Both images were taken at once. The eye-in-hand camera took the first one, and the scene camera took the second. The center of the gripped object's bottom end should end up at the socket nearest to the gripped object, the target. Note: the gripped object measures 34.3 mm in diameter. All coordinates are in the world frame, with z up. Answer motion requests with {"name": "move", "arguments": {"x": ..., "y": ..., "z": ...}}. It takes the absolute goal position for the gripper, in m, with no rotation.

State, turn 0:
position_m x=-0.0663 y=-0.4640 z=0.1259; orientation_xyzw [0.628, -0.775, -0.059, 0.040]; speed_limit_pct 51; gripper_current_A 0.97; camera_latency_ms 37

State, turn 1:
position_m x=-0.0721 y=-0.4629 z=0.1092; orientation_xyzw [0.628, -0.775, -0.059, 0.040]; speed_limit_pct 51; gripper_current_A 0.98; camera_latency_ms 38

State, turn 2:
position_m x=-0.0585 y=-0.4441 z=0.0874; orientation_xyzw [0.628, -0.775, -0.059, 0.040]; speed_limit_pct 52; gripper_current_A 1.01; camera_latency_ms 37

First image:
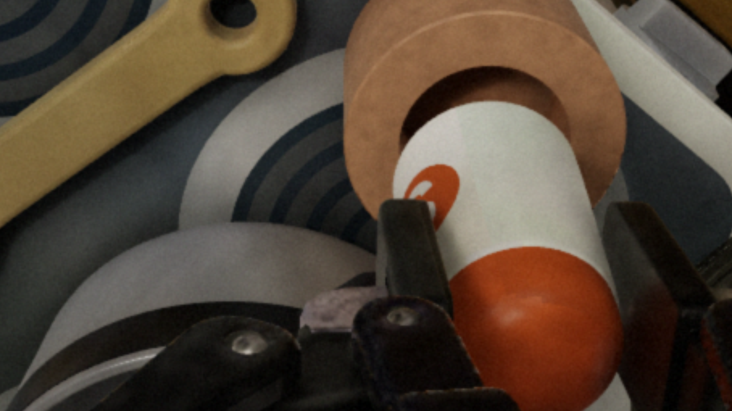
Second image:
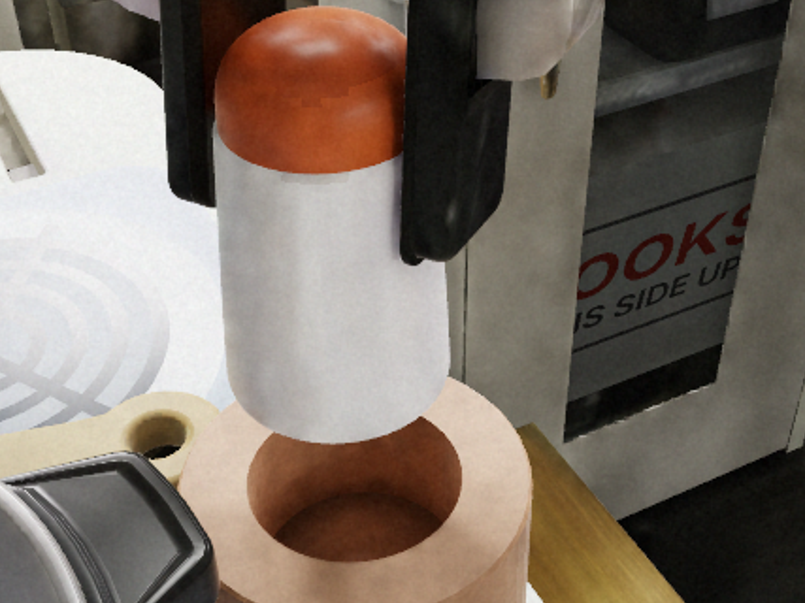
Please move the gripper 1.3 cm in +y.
{"name": "move", "arguments": {"x": -0.0585, "y": -0.4311, "z": 0.0874}}
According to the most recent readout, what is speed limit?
52%
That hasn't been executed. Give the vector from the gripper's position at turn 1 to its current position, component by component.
x=0.0136 y=0.0188 z=-0.0218
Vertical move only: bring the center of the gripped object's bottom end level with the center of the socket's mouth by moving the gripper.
{"name": "move", "arguments": {"x": -0.0585, "y": -0.4441, "z": 0.0677}}
